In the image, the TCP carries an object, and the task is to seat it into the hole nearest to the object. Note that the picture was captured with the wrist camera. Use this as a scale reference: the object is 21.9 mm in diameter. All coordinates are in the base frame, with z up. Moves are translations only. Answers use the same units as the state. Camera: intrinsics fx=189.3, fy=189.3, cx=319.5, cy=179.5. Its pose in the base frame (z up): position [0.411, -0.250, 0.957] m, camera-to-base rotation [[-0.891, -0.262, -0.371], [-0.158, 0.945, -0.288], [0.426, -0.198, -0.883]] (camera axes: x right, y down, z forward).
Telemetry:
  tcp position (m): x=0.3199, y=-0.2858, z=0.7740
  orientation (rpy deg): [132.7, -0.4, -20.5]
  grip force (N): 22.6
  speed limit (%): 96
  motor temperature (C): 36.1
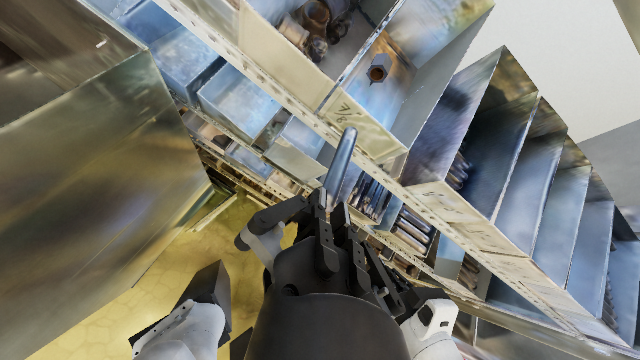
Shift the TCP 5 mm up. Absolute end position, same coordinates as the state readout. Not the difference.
x=0.3199, y=-0.2858, z=0.7790
